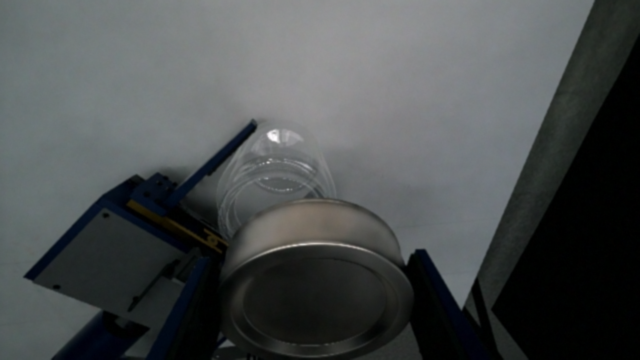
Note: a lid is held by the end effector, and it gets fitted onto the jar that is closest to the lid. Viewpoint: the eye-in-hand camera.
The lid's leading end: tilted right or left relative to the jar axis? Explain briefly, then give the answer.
Leading end at [314, 268]
20 mm back along its center line: [315, 315]
If it were straight, that would be at [319, 314]
The difference has a component of 4.2 px left
At about 2.85 px/mm, that's 4.2 / 2.85 = 1.5 mm
Its rear end leans asin(1.5 / 20) = 4° that way, so its leading end points right
Answer: right
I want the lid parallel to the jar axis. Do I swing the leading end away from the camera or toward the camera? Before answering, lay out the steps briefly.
If it were straight, the lid would be seen about 48° from end-on
It's seen about 50° from end-on
Its rear end leans 50 - 48 = 2° away from the camera, so its leading end points toward the camera
Answer: away
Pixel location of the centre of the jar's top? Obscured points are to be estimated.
[276, 226]
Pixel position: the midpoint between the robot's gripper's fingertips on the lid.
[314, 275]
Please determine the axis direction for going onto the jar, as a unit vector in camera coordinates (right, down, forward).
[-0.12, -0.44, 0.89]
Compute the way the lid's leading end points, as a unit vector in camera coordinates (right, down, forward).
[-0.04, -0.48, 0.88]
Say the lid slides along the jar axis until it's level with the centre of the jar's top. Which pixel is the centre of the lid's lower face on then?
[309, 224]
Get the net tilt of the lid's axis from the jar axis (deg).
5°
